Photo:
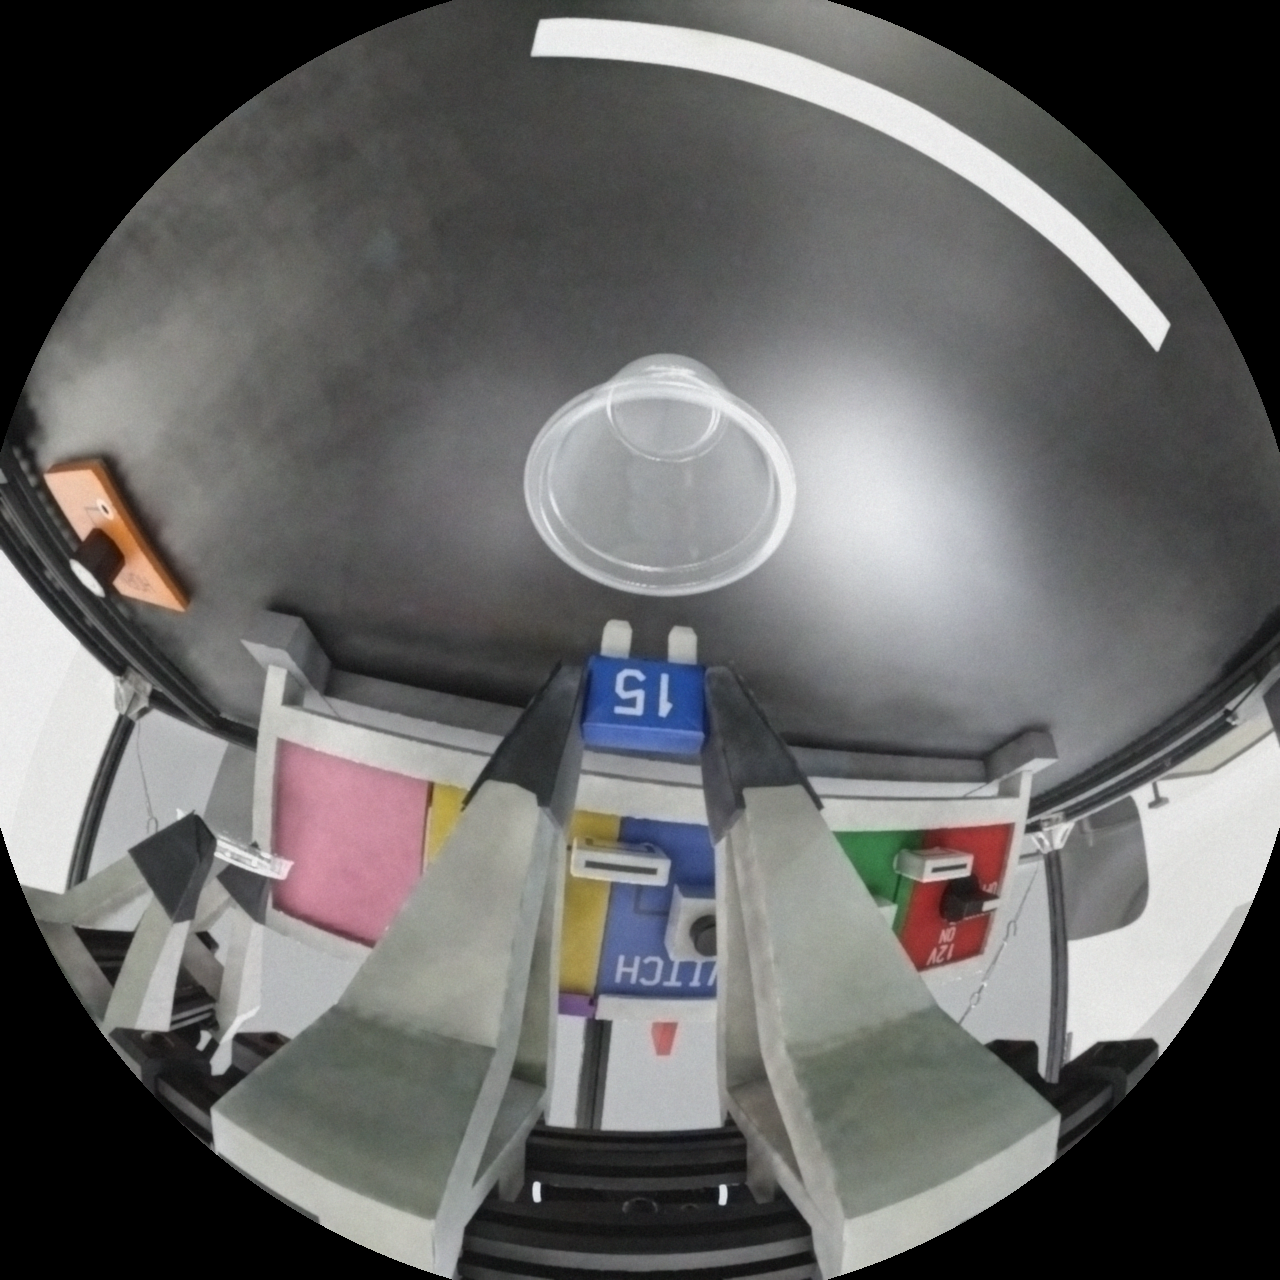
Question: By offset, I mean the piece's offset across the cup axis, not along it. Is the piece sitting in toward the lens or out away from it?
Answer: out
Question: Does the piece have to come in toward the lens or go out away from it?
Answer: in
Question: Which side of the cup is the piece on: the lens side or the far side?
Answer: the far side
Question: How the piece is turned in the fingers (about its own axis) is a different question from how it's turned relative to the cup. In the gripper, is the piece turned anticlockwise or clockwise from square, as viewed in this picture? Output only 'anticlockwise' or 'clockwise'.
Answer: clockwise
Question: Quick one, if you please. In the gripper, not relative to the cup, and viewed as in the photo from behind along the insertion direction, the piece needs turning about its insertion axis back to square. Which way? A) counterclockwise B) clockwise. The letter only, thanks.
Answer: A
